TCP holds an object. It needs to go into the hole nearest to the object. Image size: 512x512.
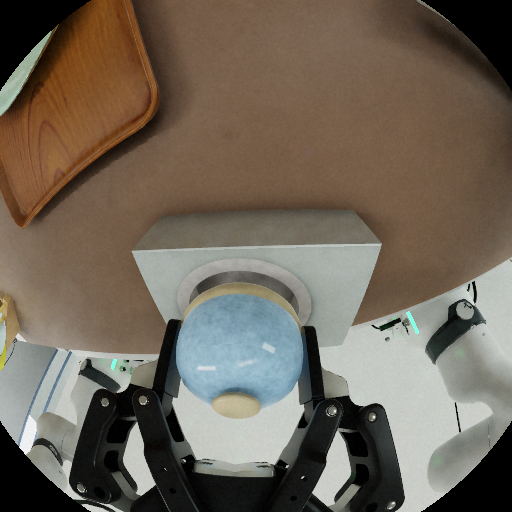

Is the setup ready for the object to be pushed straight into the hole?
No. Tilt the object's tail end 15° away from the camera, pivoting on its leading end. Then push it straight in.
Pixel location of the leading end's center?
[241, 330]
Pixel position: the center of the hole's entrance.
[243, 313]
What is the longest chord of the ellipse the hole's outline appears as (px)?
110
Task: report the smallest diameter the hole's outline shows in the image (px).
70
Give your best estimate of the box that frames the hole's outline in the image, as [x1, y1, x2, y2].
[189, 270, 298, 341]
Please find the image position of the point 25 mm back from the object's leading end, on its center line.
[239, 363]
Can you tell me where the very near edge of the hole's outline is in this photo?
[247, 271]
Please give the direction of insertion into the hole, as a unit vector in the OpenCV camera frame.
[0.02, -0.58, 0.82]
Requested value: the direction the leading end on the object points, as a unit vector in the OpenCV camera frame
[-0.01, -0.34, 0.94]
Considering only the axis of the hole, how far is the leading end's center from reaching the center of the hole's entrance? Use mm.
12 mm
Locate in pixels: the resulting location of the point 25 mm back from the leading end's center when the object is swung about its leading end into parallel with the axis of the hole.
[237, 370]
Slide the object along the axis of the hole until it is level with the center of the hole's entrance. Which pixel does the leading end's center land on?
[242, 313]
